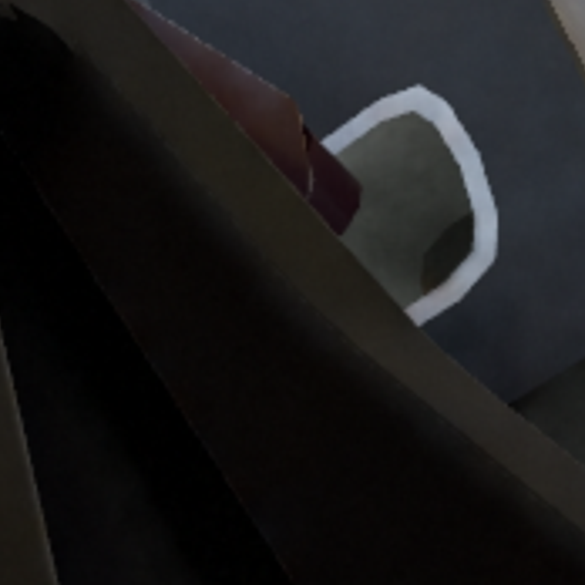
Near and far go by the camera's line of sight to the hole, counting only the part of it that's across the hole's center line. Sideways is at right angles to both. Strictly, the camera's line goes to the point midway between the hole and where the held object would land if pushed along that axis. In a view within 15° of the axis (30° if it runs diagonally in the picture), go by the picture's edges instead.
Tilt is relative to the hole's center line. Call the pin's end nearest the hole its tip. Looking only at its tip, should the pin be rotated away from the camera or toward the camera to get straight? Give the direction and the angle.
Away from the camera, 15°
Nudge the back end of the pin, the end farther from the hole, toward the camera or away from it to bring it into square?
Toward the camera
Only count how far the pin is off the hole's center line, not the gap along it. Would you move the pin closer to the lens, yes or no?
No
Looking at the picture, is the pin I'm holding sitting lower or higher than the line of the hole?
lower
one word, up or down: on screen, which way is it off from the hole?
down
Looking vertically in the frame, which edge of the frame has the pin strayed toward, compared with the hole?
The bottom edge
